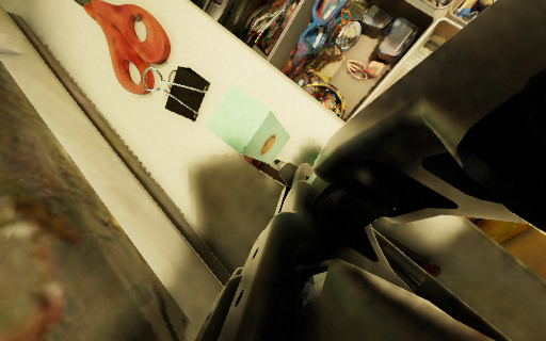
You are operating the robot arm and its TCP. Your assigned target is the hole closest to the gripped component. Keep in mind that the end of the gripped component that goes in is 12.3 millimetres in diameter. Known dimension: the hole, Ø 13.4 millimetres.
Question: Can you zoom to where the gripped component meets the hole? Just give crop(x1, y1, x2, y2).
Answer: crop(210, 90, 320, 200)
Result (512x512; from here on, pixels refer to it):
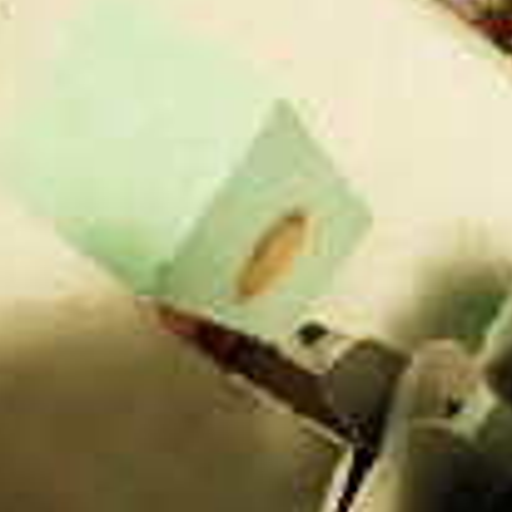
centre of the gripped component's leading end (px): (304, 327)
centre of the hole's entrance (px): (272, 255)
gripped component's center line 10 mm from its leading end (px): (360, 375)
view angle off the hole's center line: 71°
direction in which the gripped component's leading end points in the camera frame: [-0.68, -0.61, 0.40]
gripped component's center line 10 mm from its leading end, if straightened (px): (367, 373)
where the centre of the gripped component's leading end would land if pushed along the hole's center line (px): (238, 281)
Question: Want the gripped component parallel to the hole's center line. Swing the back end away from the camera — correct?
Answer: yes
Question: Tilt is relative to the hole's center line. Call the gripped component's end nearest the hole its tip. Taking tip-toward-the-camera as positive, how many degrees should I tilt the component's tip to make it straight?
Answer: 10 degrees
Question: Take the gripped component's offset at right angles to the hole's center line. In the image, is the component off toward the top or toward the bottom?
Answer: Bottom
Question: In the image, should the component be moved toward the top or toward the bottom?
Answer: Top
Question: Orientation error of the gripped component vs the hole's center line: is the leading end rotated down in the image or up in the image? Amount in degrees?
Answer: up, 4°
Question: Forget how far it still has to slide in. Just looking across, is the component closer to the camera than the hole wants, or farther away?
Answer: closer
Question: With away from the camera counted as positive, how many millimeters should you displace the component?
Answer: 5 mm
